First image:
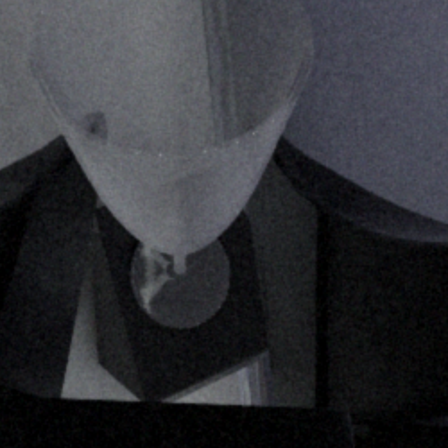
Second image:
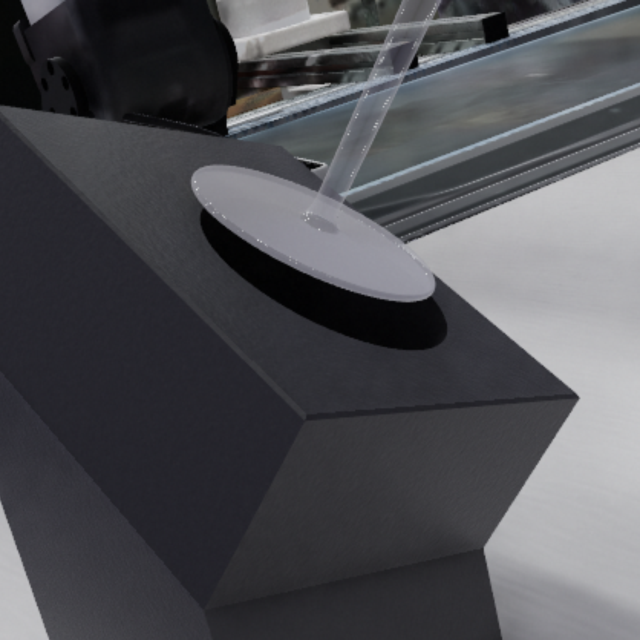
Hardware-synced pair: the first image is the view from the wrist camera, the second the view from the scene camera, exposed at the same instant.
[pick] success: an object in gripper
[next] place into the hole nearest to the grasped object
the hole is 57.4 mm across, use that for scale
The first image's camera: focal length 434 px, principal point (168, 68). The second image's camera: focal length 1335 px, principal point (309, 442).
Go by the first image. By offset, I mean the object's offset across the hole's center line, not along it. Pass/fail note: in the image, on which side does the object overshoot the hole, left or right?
Right
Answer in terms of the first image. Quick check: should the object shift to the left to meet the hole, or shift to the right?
It should shift to the left.
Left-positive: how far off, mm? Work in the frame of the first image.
-1.1 mm
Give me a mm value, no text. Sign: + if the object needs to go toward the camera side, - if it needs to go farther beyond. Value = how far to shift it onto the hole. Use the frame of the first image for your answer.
-9.0
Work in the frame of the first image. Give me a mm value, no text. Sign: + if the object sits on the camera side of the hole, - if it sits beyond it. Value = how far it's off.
9.0
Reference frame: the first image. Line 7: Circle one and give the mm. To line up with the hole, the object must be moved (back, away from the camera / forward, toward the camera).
Back, away from the camera, 9.0 mm
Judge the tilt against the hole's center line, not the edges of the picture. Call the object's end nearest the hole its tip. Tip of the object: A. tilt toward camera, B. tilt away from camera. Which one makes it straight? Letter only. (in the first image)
A
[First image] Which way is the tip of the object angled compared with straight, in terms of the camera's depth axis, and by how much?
Away from the camera, 3°
